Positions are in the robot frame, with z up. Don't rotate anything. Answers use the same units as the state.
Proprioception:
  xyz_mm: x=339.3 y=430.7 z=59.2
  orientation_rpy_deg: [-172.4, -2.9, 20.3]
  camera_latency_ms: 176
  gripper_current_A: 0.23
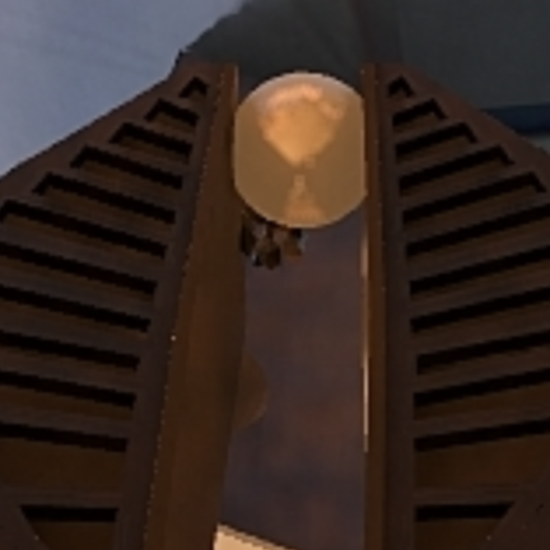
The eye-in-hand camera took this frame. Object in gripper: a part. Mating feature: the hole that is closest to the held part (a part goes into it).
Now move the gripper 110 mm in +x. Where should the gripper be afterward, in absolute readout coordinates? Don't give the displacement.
x=449.3 y=430.7 z=59.2
